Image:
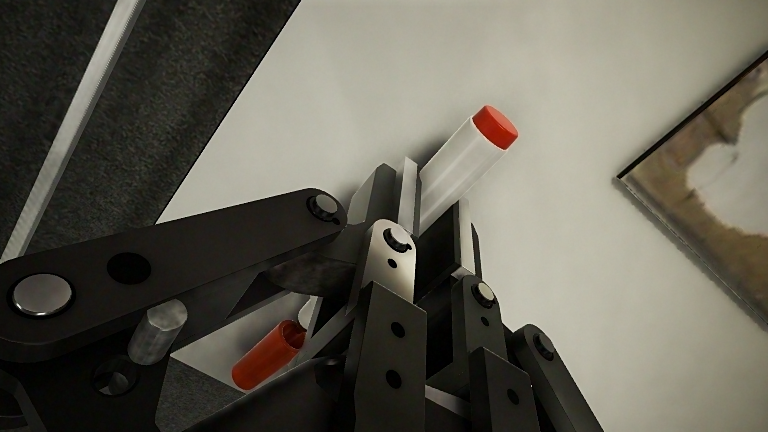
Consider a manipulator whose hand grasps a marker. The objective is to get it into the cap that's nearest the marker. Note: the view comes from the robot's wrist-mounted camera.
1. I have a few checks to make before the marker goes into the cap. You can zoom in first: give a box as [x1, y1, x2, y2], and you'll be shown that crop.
[240, 290, 340, 390]
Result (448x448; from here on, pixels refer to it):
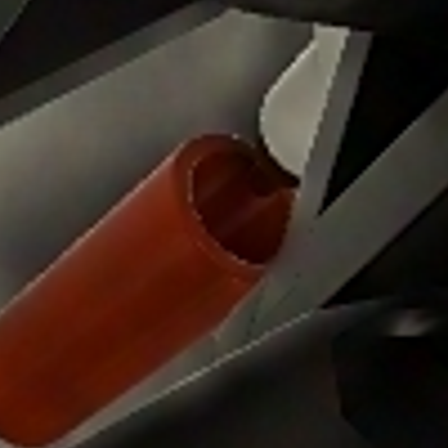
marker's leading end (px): x=250, y=194
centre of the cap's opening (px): x=243, y=205
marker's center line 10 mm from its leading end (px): x=300, y=143
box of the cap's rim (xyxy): [193, 150, 291, 261]
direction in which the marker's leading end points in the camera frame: [-0.58, 0.63, 0.52]
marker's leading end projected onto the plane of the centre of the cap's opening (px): x=248, y=195
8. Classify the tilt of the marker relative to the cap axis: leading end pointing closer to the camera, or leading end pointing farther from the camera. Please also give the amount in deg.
12° farther
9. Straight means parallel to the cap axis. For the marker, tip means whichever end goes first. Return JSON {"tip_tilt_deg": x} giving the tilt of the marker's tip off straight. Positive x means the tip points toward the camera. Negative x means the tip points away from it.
{"tip_tilt_deg": -12}
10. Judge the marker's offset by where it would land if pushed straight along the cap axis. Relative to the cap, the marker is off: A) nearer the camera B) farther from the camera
B
